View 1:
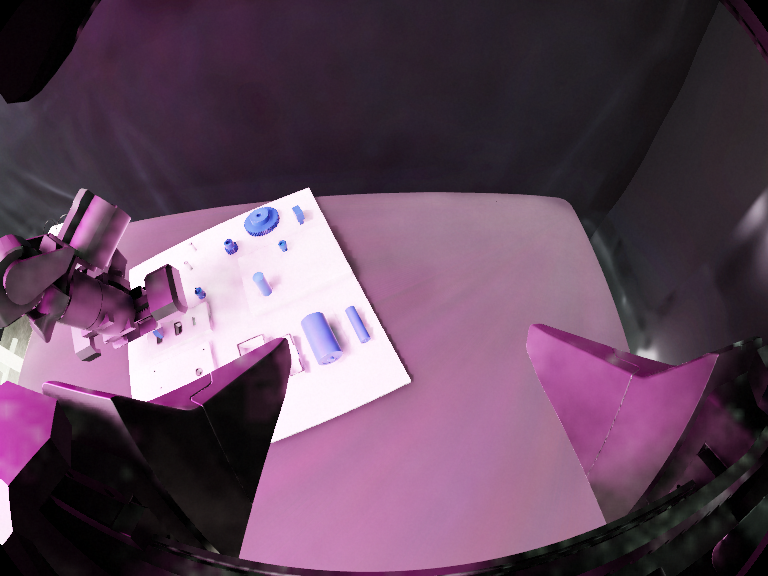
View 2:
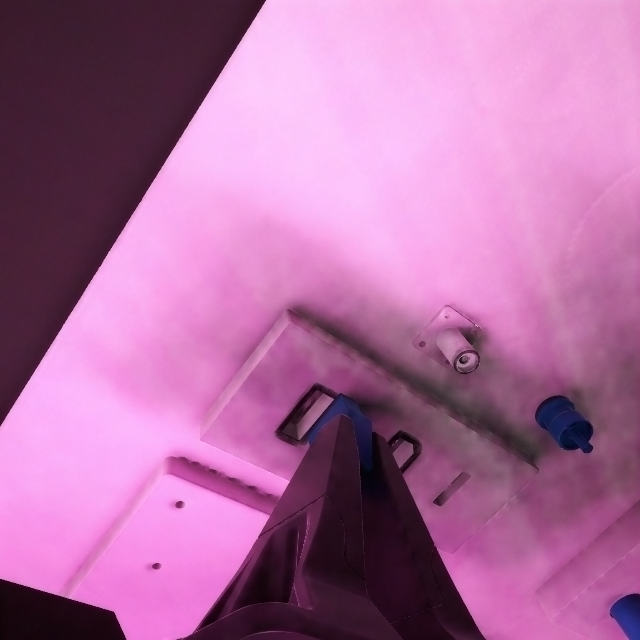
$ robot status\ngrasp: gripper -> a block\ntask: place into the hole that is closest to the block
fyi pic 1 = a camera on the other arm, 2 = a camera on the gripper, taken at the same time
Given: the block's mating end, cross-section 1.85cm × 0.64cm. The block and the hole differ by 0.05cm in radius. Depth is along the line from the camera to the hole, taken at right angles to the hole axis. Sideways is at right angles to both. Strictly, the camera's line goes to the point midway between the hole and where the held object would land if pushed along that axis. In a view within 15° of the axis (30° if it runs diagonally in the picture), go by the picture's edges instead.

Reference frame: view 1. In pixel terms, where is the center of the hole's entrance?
(159, 337)
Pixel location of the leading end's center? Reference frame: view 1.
(161, 333)
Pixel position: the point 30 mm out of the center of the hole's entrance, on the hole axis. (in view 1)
(147, 328)
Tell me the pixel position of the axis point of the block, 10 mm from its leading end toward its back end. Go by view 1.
(158, 330)
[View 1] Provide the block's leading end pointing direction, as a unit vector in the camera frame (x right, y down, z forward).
[0.04, 0.54, 0.84]
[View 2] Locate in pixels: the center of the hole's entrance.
(307, 416)
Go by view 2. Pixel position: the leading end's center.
(331, 418)
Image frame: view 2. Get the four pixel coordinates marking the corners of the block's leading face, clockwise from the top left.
(340, 392), (356, 400), (322, 442), (306, 435)
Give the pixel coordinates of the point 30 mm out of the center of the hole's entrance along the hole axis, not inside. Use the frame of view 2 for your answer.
(323, 483)
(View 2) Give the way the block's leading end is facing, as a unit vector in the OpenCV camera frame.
[-0.17, -0.42, 0.89]
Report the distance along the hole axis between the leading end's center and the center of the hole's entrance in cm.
0.1 cm
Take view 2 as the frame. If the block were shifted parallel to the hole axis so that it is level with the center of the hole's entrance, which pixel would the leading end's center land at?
(330, 415)
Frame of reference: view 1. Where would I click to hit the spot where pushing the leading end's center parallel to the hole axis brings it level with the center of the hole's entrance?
(162, 333)
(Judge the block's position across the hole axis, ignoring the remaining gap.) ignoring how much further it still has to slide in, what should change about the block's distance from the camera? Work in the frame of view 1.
make it farther
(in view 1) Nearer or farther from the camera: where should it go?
farther
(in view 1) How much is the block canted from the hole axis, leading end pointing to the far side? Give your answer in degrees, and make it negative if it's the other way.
-1
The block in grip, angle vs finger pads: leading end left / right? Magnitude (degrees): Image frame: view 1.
Unclear from this view: probably between 30 degrees left and 6 degrees right. I'd look again from closer, or from another side.
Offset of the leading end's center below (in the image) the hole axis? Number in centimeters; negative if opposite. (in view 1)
-0.7
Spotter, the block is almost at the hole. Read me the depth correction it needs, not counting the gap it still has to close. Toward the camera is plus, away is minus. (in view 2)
+2 mm
